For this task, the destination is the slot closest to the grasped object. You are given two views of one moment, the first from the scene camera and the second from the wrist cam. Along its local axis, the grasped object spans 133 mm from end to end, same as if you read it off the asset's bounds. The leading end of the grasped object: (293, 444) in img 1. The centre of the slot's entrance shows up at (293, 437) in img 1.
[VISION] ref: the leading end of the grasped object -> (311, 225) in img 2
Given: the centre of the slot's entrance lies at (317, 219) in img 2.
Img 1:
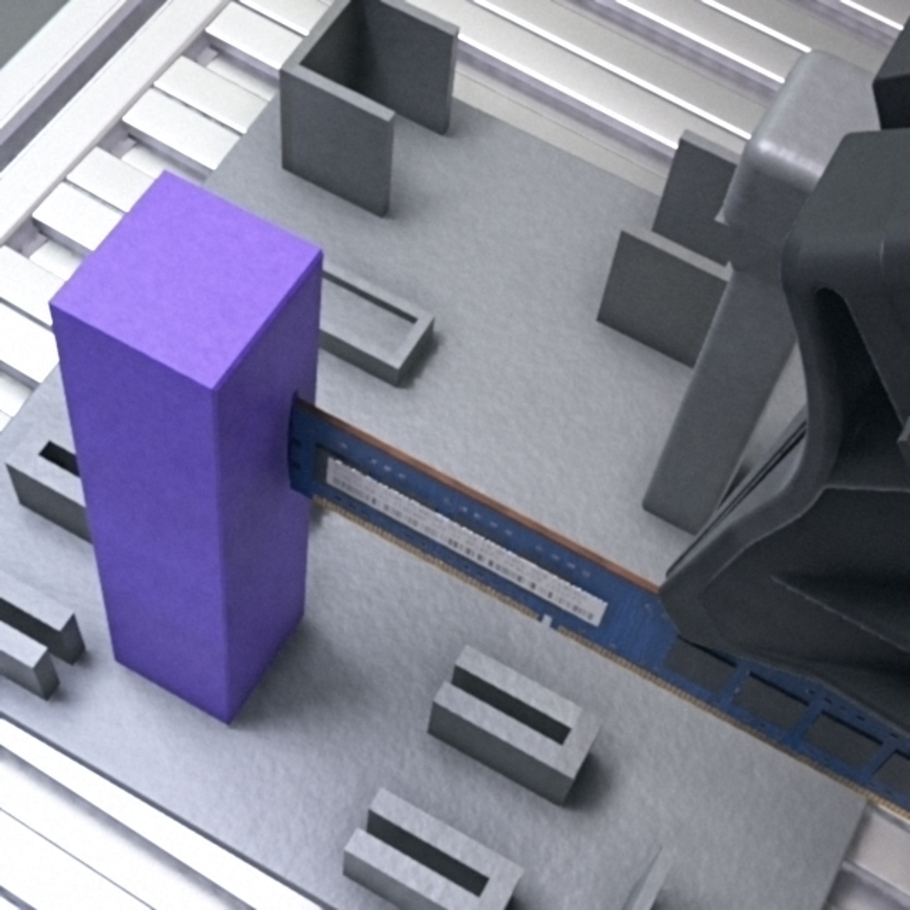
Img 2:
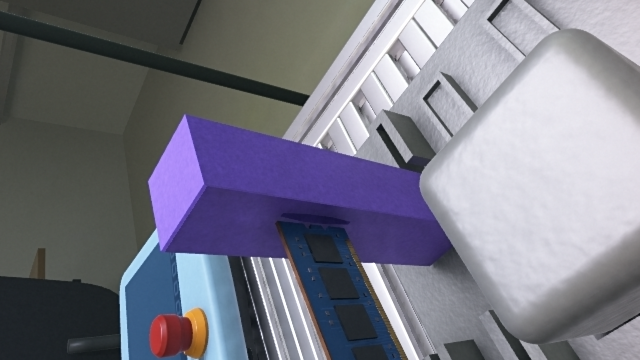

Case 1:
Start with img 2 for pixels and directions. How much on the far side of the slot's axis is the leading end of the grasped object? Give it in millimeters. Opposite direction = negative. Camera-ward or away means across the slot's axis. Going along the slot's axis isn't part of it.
0
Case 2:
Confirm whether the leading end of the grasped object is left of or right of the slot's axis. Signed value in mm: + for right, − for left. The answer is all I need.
-3
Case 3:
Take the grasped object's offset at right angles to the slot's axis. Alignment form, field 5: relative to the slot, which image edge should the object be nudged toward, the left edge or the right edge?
Right edge
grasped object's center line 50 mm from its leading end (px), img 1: (536, 573)
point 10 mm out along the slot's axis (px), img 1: (340, 462)
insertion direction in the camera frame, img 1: [-0.87, -0.46, 0.17]
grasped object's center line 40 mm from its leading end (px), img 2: (357, 330)
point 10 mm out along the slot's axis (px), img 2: (327, 242)
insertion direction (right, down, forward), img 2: [-0.35, -0.73, 0.59]
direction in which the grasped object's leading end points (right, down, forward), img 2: [-0.35, -0.73, 0.59]
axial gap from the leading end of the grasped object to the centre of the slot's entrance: 1 mm
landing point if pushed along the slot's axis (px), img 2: (310, 222)
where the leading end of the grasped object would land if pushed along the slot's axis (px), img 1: (287, 441)
